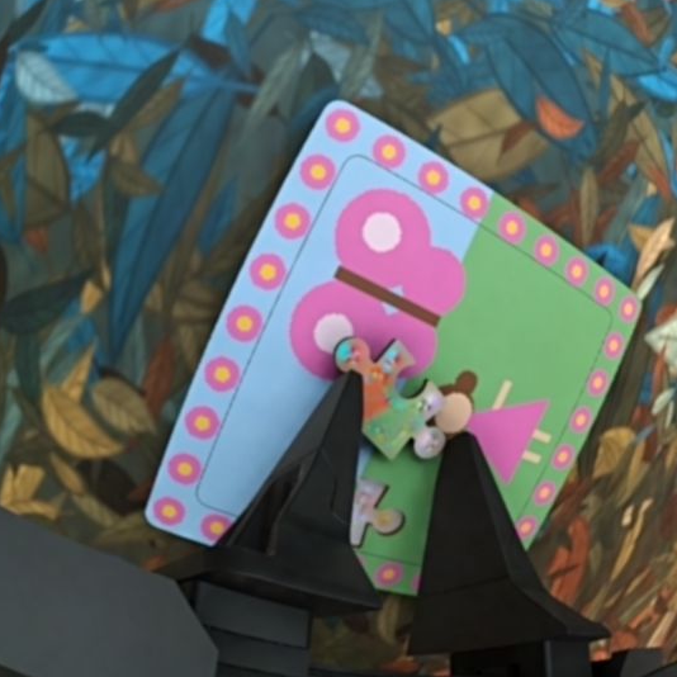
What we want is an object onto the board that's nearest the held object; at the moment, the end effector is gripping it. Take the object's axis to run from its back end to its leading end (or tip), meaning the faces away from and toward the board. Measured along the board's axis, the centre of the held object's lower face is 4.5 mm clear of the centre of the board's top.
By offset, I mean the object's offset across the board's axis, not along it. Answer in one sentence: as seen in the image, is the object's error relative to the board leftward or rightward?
Its error is leftward.
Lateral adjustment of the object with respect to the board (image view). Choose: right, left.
Right
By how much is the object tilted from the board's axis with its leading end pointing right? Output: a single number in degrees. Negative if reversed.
-5
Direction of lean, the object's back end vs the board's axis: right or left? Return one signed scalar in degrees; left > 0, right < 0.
-5
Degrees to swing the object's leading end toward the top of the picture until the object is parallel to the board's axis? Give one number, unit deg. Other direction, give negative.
-4
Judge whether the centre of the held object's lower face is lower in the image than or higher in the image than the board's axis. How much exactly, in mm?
higher, 4.2 mm
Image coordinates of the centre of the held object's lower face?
(391, 400)
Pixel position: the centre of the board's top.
(430, 404)
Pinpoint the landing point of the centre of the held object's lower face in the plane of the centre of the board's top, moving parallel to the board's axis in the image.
(386, 396)
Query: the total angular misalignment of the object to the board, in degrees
6°
